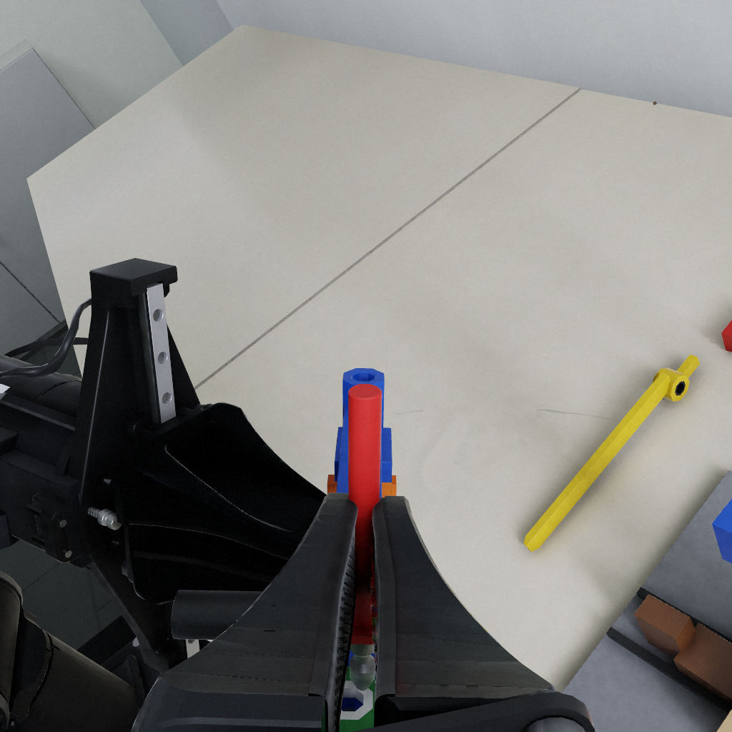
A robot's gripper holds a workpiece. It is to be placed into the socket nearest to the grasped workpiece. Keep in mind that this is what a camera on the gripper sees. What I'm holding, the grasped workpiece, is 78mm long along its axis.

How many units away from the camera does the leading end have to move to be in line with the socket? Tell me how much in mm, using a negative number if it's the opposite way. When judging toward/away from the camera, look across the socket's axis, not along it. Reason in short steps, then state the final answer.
Leading end at [362, 685], socket at [349, 699]
Gap along the axis ≈ 2.7 mm
Pushed straight in, it lands at [362, 694]
Its miss has a component of 5.8 px further from the camera
Scale that way ≈ 3.5 px/mm
Offset = 5.8 / 3.5 = 1.7 mm
=> -1.7
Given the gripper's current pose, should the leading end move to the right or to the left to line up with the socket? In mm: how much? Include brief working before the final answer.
Leading end at [362, 685], socket at [349, 699]
Gap along the axis ≈ 2.7 mm
Pushed straight in, it lands at [362, 694]
Its miss has a component of 12.7 px to the right
Scale that way ≈ 4.26 px/mm
Offset = 12.7 / 4.26 = 3.0 mm
=> left, 3.0 mm
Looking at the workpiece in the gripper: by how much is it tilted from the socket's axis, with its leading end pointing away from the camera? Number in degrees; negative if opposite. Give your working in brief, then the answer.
If it were straight, the workpiece would be seen about 42° from end-on
It's seen about 41° from end-on
Its rear end leans 42 - 41 = 1° nearer to the camera, so its leading end points further from the camera
=> +1
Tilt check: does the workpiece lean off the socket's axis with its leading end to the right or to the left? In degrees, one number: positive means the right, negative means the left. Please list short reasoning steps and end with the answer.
Leading end at [362, 685]
50 mm back along its center line: [363, 511]
If it were straight, that would be at [365, 510]
The difference has a component of 1.8 px to the left
At about 4.85 px/mm, that's 1.8 / 4.85 = 0.4 mm
Its rear end leans asin(0.4 / 50) = 0° that way
=> 0
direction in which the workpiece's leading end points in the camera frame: [-0.01, 0.90, 0.43]
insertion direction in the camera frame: [-0.02, 0.90, 0.43]
